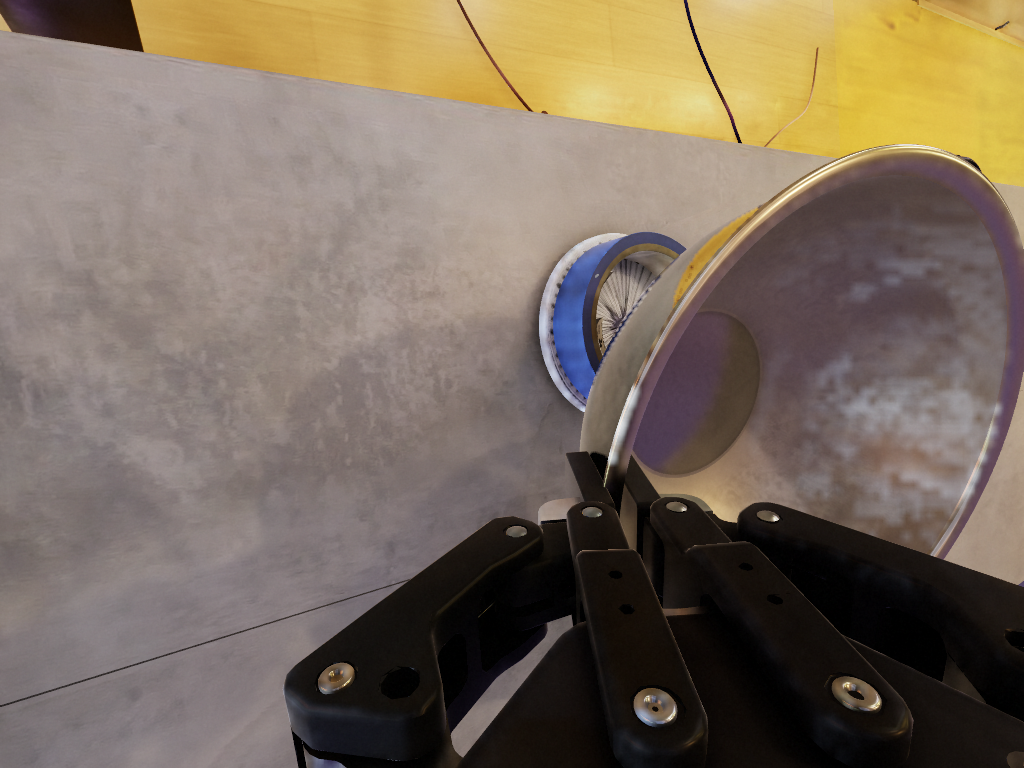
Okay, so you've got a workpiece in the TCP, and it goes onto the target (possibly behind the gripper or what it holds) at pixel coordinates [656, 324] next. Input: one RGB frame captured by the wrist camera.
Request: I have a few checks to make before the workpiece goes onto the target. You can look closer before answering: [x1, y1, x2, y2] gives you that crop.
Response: [404, 80, 1024, 700]
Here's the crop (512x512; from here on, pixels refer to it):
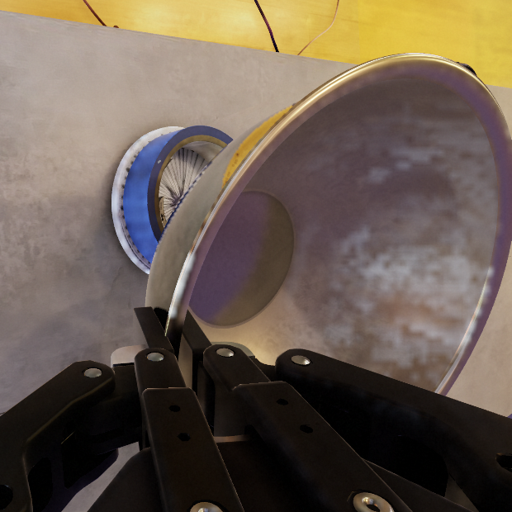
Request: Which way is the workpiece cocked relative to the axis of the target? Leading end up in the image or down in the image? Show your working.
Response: Leading end at (239,260)
50 mm back along its center line: (315,292)
If it were straight, that would be at (324,266)
The difference has a component of 26.0 px down in the image
At about 2.14 px/mm, that's 26.0 / 2.14 = 12.1 mm
Its tail end leans asin(12.1 / 50) = 14° that way, so its leading end points up in the image
Answer: up
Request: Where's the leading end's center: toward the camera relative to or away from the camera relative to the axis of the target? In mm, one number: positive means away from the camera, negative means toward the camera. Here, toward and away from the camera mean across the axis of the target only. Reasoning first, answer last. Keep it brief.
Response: Leading end at (239,260), target at (208,201)
Gap along the axis ≈ 29.0 mm
Pushed straight on, it lands at (203,257)
Its miss has a component of 5.3 px toward the camera
Scale that way ≈ 1.19 px/mm
Offset = 5.3 / 1.19 = 4.5 mm
Answer: -4.5
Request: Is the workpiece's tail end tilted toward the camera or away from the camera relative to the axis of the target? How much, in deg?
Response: toward, 5°
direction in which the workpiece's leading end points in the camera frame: [-0.40, -0.28, 0.87]
